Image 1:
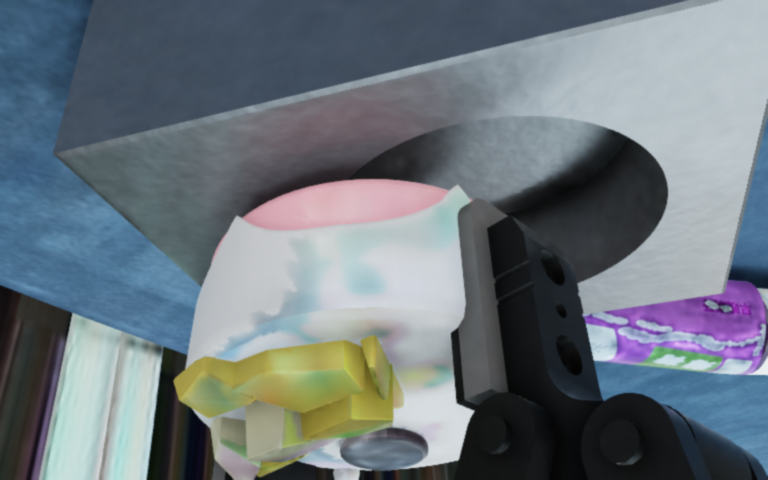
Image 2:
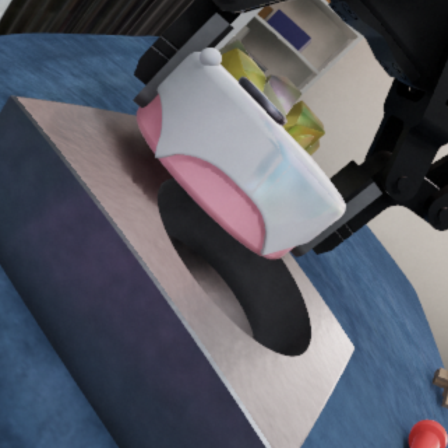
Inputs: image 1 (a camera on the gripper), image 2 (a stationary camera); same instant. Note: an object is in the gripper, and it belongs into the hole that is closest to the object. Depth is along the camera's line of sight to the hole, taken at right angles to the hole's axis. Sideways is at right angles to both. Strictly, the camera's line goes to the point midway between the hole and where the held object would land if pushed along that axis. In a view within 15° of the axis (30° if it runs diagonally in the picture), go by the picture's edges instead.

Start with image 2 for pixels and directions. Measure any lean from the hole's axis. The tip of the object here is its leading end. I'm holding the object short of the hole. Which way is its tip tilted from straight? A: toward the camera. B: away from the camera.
A
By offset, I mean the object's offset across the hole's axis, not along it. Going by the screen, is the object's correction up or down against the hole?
The correction is down on the screen.
